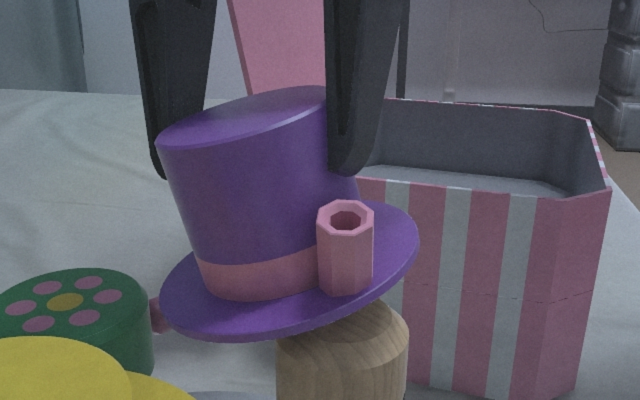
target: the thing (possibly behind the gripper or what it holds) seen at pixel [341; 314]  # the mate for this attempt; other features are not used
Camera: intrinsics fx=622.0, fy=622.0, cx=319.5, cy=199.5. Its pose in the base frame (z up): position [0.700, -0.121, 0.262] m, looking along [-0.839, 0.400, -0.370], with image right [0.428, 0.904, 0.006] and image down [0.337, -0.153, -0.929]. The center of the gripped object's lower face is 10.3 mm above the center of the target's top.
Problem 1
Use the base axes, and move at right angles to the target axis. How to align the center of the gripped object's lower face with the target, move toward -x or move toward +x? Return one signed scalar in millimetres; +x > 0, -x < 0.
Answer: 15.8
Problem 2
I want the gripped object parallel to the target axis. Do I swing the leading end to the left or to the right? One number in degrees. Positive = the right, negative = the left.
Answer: -15
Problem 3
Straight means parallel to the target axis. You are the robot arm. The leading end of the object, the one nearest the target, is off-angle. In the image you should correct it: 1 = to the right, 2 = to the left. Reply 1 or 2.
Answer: 2
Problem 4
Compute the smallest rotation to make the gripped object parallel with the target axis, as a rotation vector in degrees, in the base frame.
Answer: [-13, 7, 0]
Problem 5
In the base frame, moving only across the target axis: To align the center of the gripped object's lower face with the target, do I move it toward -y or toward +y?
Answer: +y
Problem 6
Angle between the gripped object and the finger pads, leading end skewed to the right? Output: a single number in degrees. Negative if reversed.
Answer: 1
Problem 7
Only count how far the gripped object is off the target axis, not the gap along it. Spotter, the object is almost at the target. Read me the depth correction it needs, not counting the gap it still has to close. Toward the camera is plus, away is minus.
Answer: +10.5 mm
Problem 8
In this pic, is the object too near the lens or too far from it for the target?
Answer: Too far
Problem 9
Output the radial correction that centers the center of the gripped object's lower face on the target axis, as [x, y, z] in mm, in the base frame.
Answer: [15.8, 9.1, 0.0]
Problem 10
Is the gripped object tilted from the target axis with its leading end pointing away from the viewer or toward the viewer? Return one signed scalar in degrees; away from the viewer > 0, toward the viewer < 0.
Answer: -1
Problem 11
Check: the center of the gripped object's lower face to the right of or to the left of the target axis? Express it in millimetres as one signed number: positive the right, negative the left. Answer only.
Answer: -15.0
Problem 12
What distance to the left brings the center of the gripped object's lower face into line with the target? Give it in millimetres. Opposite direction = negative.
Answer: -15.0
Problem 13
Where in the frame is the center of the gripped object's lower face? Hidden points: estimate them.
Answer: (289, 264)
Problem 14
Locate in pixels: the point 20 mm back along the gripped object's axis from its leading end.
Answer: (270, 201)
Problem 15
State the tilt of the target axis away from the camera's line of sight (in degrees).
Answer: 58
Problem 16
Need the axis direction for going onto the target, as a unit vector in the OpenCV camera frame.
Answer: [-0.01, 0.93, 0.37]
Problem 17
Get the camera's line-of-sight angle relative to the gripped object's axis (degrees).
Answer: 65
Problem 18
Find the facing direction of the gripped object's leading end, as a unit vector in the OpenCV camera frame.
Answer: [0.25, 0.90, 0.35]
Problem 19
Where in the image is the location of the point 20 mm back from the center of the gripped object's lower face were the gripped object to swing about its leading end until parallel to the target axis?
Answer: (288, 199)
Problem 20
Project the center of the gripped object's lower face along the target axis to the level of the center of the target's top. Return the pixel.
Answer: (290, 294)
